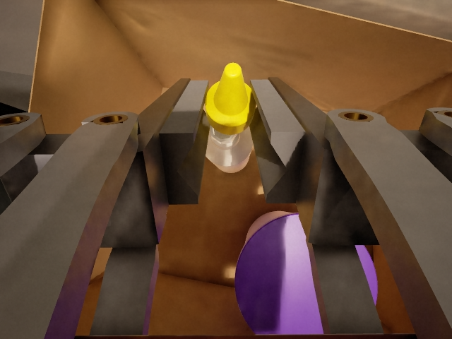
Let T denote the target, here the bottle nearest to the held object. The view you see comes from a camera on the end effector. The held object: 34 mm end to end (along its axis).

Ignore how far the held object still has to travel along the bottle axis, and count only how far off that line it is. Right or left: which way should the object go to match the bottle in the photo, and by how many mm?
Left, 5 mm
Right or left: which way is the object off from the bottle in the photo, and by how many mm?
Right, 5 mm
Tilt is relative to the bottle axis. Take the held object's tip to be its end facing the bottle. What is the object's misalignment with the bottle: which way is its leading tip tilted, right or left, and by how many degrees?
Left, 4 degrees
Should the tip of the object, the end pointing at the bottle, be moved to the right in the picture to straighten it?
Yes
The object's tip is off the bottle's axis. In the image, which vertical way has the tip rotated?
Down
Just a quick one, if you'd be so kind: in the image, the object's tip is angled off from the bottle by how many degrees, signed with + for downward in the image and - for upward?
+7°
